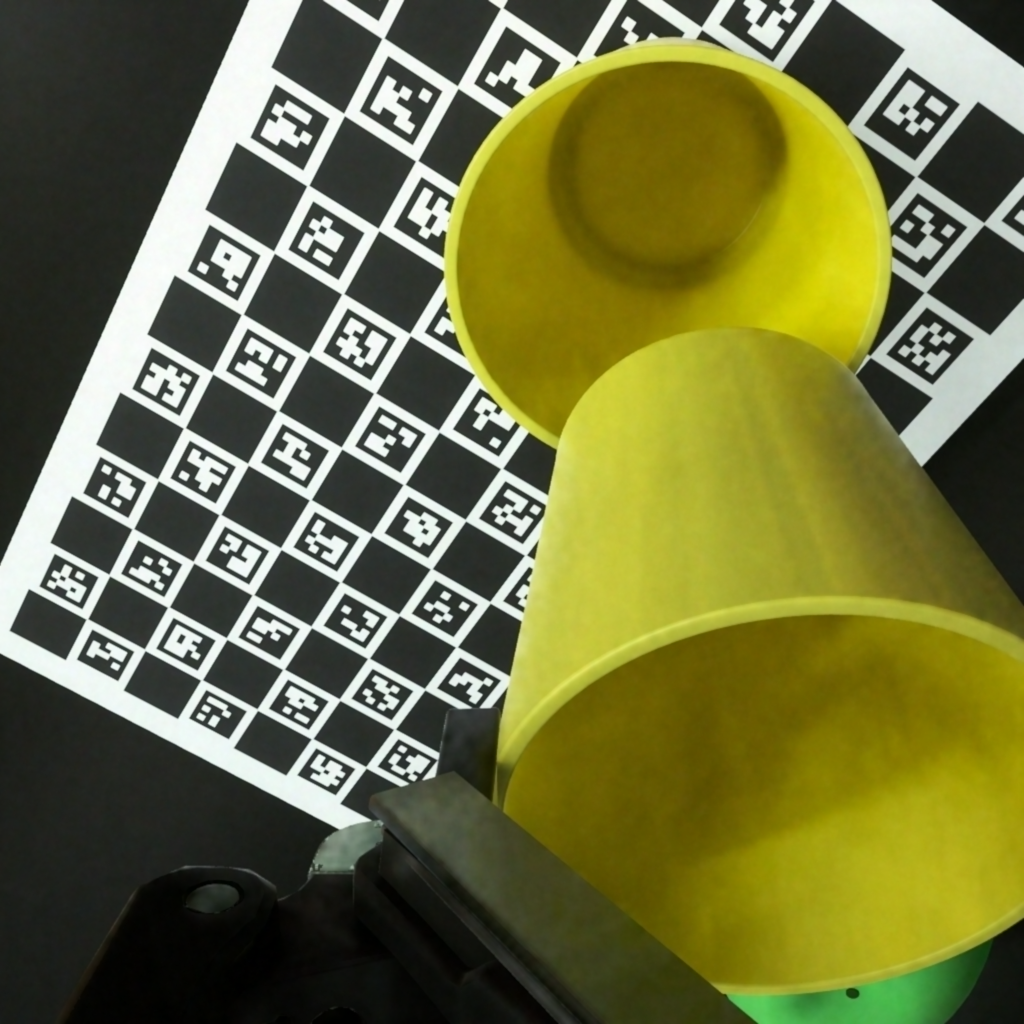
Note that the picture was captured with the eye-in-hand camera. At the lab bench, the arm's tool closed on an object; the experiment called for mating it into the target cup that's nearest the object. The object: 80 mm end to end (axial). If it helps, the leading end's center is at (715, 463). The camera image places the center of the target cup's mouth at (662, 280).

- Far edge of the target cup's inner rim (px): (667, 465)
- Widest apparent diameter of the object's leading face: 323 px
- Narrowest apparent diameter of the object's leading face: 257 px
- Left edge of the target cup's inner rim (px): (457, 290)
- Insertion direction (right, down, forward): [0.12, -0.50, 0.86]
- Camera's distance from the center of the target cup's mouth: 21.2 cm
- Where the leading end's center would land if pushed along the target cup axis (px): (714, 440)
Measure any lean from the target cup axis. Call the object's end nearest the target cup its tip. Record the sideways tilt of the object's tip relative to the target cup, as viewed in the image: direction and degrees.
Left, 5°
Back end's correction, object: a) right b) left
b
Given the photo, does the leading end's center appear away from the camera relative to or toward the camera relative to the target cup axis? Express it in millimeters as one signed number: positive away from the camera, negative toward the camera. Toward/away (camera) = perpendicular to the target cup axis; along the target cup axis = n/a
+31
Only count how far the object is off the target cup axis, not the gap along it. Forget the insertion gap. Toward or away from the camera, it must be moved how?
Toward the camera
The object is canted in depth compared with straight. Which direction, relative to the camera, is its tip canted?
Toward the camera
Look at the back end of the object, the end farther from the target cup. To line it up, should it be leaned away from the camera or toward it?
Toward it
